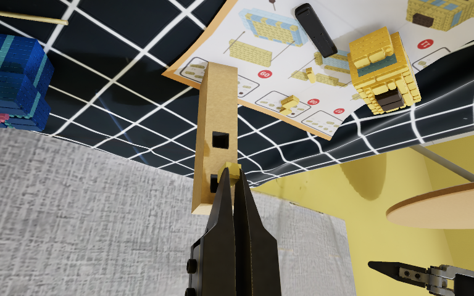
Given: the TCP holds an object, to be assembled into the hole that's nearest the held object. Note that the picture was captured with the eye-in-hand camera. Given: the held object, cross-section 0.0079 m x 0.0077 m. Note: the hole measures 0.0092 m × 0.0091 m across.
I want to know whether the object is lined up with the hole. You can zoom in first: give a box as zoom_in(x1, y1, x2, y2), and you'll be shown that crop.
zoom_in(170, 130, 270, 230)
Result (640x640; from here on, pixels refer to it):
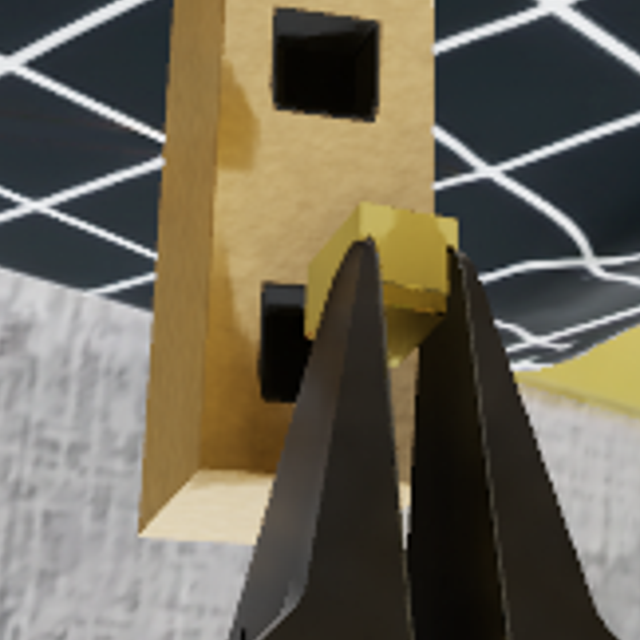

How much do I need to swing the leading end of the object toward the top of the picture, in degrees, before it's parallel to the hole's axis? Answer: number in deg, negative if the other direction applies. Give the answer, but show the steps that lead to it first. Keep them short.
Leading end at (352, 317)
10 mm back along its center line: (401, 266)
If it were straight, that would be at (388, 279)
The difference has a component of 14.7 px toward the top of the picture
At about 12.86 px/mm, that's 14.7 / 12.86 = 1.1 mm
Its tail end leans asin(1.1 / 10) = 6° that way, so its leading end points toward the bottom of the picture
Answer: 6

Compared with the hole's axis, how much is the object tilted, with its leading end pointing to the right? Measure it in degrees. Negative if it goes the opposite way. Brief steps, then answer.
Leading end at (352, 317)
10 mm back along its center line: (401, 266)
If it were straight, that would be at (388, 279)
The difference has a component of 12.6 px to the right
At about 13.02 px/mm, that's 12.6 / 13.02 = 1.0 mm
Its tail end leans asin(1.0 / 10) = 6° that way, so its leading end points to the left
Answer: -6

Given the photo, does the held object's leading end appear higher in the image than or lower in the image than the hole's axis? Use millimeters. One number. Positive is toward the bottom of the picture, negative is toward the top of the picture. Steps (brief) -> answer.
Leading end at (352, 317), hole at (318, 345)
Gap along the axis ≈ 8.5 mm
Pushed straight in, it lands at (324, 347)
Its miss has a component of 1.4 px toward the bottom of the picture
Scale that way ≈ 11.72 px/mm
Offset = 1.4 / 11.72 = 0.1 mm
Answer: 0.1

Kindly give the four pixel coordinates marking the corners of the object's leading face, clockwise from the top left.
(307, 264), (397, 280), (397, 371), (304, 356)

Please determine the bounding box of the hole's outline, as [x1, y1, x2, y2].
[262, 286, 371, 404]

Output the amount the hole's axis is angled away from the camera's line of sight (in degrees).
22°

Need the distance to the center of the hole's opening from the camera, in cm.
15.1 cm

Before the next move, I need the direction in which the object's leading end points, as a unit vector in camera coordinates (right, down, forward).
[-0.40, 0.47, 0.79]

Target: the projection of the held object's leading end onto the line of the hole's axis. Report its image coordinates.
(345, 315)

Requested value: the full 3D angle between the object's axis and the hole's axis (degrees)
9°
